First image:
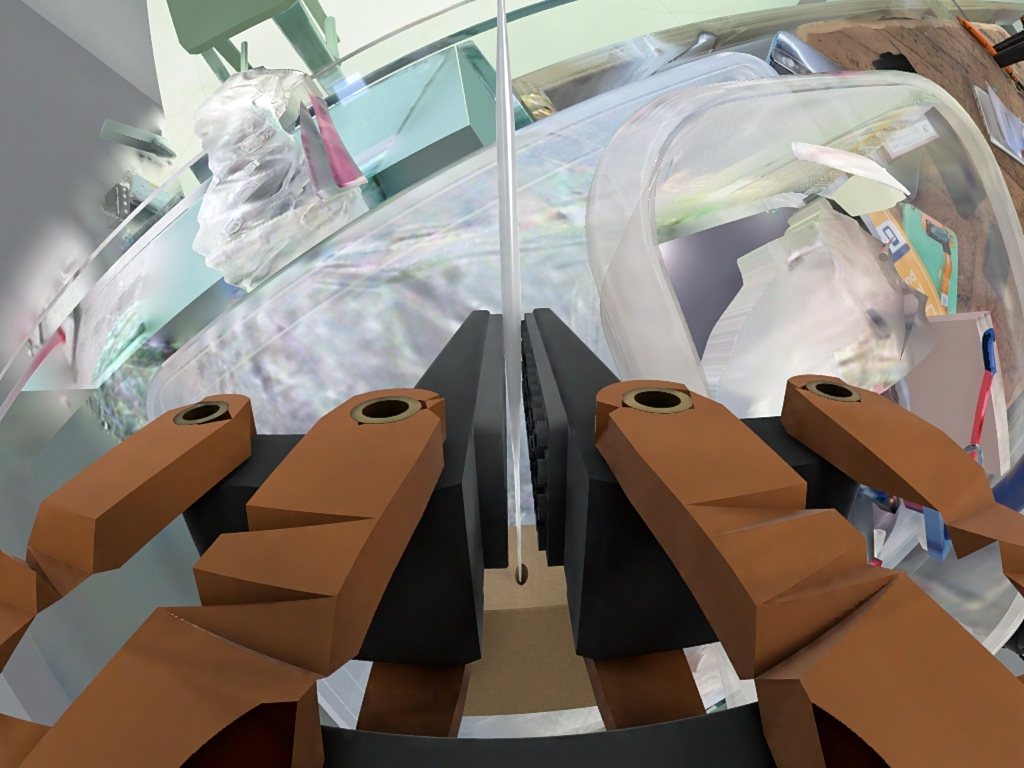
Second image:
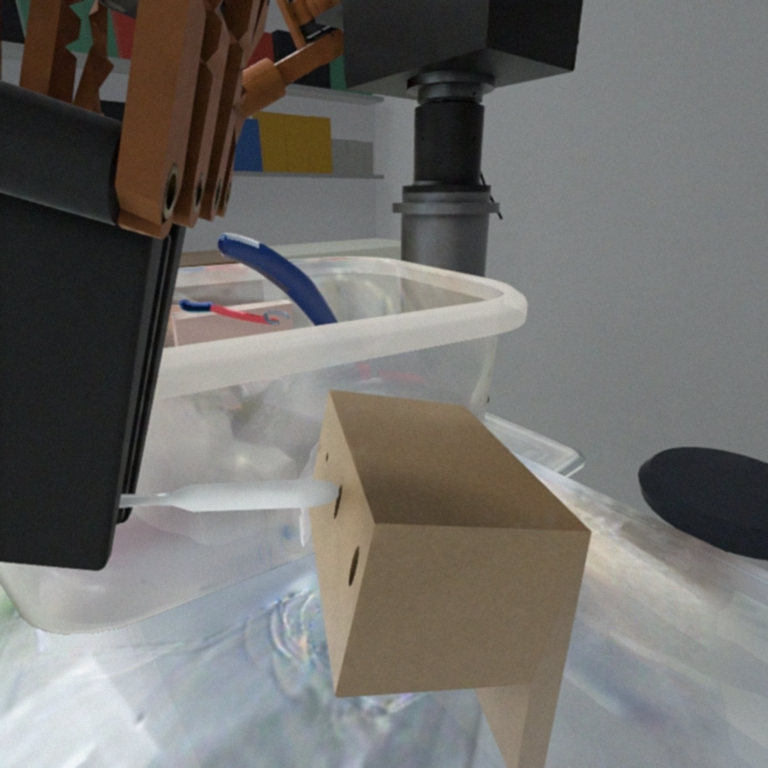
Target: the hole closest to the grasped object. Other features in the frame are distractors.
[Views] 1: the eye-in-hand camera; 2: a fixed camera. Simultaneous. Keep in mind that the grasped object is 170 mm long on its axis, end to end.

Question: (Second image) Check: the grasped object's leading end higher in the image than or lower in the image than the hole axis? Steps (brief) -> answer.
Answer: Leading end at (338, 492), hole at (338, 501)
Gap along the axis ≈ 0.5 mm
Pushed straight in, it lands at (340, 492)
Its miss has a component of 9.8 px up in the image
Scale that way ≈ 4.54 px/mm
Offset = 9.8 / 4.54 = 2.2 mm
Answer: higher
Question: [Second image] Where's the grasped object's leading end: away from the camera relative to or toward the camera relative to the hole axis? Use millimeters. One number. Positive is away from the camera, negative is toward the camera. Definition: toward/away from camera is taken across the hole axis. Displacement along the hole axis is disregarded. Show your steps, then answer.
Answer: The second image: leading end at (338, 492), hole at (338, 501)
The first image: leading end at (520, 579), hole at (521, 574)
Let g be the gap along the axis, d the offset away from the second image's camera, and s the offset downward in the second image
s ≈ -2.2 mm
In the second image it looks 0.0 mm out along the axis: 0.98 g + 0.21 d = 0.0
In the first image it looks -0.4 mm across the axis (right is positive): 0.83 d - 0.55 s = -0.4
Solving: g = 0.4 mm, d = -1.9 mm
Answer: -1.9
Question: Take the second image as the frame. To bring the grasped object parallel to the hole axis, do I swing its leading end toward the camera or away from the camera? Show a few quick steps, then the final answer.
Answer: If it were straight, the grasped object would be seen about 78° from end-on
It's seen about 83° from end-on
Its rear end leans 83 - 78 = 5° away from the camera, so its leading end points toward the camera
Answer: away
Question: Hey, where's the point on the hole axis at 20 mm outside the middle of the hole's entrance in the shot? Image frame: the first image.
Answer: (517, 508)
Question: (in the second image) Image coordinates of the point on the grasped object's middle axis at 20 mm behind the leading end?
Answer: (246, 496)
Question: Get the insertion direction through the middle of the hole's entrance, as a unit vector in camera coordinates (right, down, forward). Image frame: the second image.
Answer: [0.95, 0.12, 0.28]
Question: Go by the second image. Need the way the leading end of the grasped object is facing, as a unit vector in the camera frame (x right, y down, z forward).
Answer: [0.98, 0.01, 0.22]
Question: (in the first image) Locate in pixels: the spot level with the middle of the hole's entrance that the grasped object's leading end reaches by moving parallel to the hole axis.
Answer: (520, 580)
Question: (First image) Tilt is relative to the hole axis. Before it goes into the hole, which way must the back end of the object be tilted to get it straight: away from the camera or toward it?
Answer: The back end must be tilted 7° toward the camera.
